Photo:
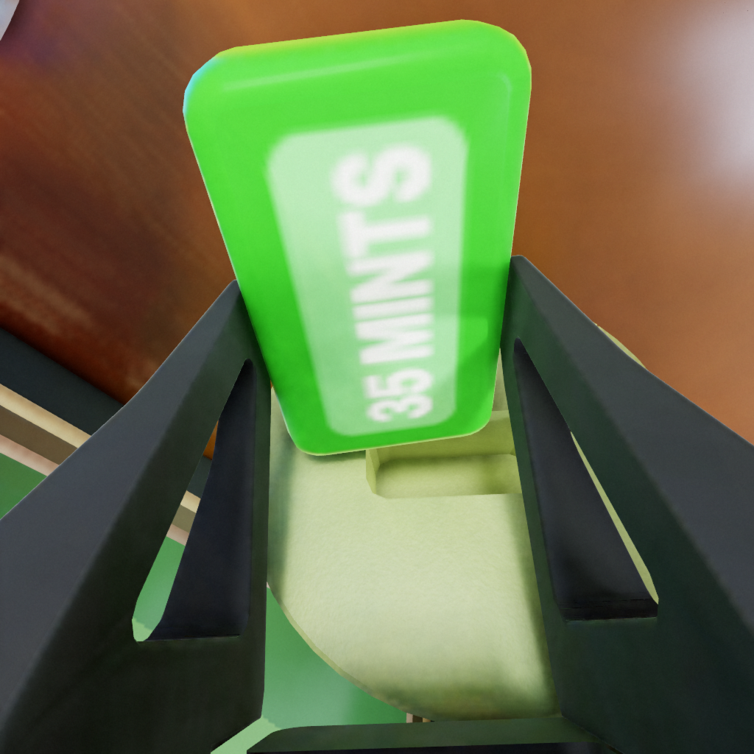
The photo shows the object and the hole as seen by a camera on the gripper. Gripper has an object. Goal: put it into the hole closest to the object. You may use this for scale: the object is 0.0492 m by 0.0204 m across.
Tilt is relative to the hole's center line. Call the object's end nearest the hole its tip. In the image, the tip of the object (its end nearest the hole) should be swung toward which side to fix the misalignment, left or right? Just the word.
left
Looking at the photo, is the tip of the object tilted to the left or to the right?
To the right.
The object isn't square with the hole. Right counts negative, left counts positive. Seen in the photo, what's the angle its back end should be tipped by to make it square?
-4°
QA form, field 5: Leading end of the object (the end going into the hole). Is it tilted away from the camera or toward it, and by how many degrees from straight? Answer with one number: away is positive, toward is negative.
-19°
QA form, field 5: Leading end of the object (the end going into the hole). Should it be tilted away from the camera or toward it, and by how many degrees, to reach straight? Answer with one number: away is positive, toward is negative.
19°
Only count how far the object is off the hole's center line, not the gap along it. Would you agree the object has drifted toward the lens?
No
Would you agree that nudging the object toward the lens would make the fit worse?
No
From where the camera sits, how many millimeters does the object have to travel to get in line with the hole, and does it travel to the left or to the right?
19 mm, to the right
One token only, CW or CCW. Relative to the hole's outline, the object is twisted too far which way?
CCW
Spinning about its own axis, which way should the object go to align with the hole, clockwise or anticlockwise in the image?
It should go clockwise.
